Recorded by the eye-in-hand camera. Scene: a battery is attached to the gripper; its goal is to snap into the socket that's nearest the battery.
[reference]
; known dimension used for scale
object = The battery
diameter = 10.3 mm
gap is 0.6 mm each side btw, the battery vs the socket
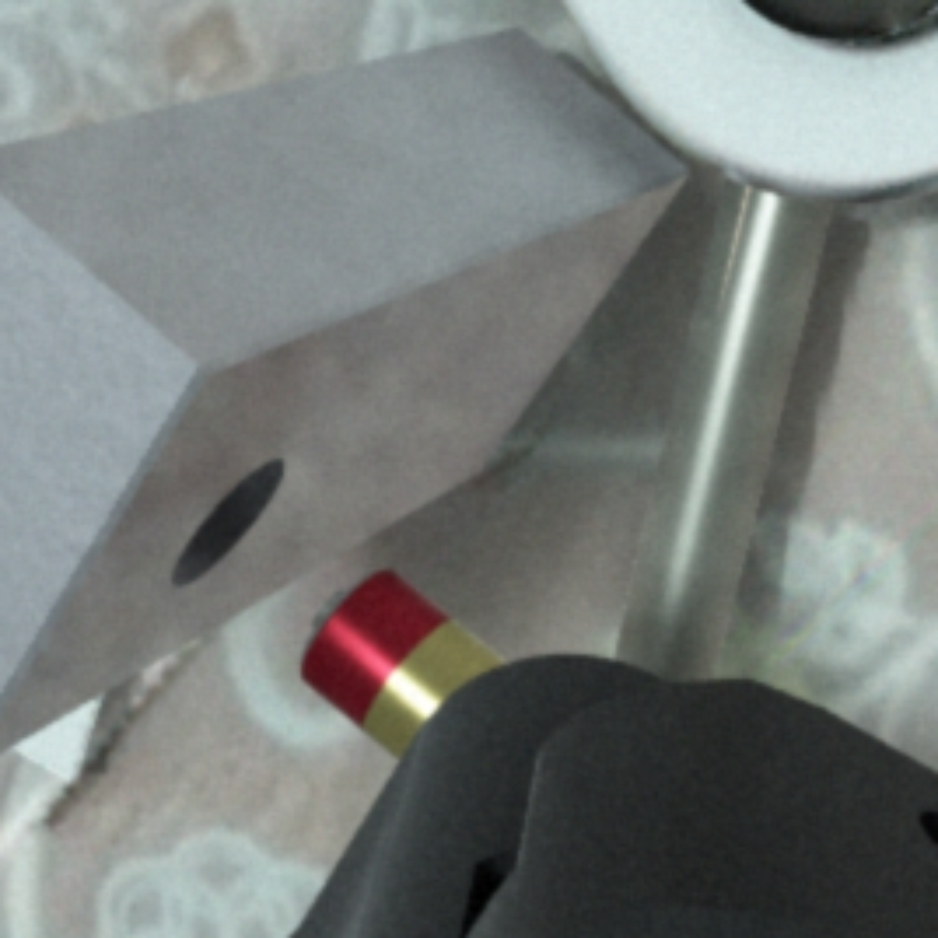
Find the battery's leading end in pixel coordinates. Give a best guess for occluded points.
x=328, y=608

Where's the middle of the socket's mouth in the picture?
x=228, y=523

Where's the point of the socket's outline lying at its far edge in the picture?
x=243, y=536

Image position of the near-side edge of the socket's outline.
x=213, y=509

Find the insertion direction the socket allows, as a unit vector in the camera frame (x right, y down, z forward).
[-0.75, -0.65, 0.07]

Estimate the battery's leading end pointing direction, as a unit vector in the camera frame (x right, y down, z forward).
[-0.76, -0.63, 0.14]

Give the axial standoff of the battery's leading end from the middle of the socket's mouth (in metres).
0.008 m

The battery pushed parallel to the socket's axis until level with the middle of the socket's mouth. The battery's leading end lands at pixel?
x=242, y=534

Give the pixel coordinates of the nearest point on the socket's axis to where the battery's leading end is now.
x=316, y=600

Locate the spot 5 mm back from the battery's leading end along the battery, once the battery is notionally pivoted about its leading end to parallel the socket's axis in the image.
x=380, y=653

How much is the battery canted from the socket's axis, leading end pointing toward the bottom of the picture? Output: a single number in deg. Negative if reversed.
+1

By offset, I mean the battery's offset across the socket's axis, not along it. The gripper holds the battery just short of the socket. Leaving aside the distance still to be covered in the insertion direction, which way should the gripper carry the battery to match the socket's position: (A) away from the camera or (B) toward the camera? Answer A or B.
B

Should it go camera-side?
Yes.
